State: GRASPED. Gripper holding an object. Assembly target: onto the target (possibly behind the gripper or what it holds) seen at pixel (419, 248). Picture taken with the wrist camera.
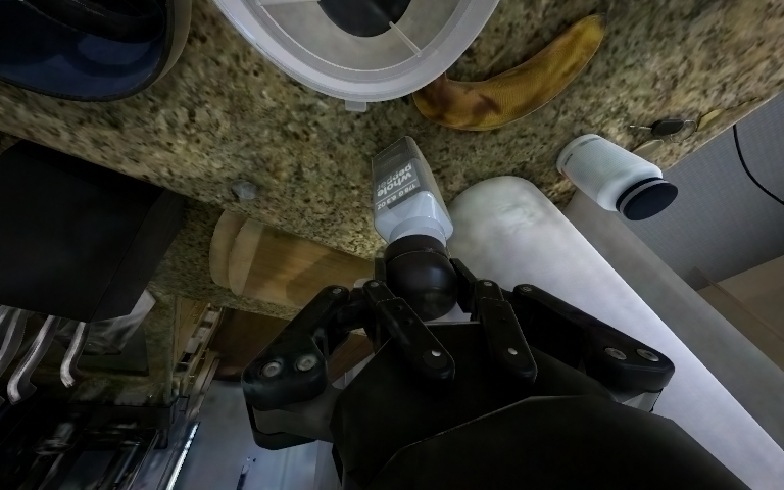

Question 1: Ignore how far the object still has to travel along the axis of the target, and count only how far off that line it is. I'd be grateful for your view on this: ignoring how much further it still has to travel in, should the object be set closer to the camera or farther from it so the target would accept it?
closer
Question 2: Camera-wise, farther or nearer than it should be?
Farther
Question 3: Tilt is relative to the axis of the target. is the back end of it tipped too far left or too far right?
left
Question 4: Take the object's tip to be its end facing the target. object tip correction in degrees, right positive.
-2
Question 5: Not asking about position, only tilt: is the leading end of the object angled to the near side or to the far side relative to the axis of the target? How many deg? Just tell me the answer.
near side, 2°
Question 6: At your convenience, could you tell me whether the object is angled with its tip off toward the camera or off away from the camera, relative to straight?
Toward
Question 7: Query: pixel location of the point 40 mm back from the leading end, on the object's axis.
(422, 304)
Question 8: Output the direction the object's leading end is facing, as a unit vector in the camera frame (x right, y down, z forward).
[-0.06, -0.73, 0.68]
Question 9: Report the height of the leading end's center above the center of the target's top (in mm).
3.6 mm
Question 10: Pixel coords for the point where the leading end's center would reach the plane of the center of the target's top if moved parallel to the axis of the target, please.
(413, 252)
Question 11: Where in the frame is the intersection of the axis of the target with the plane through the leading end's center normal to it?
(419, 252)
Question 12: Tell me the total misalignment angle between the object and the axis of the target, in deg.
3°
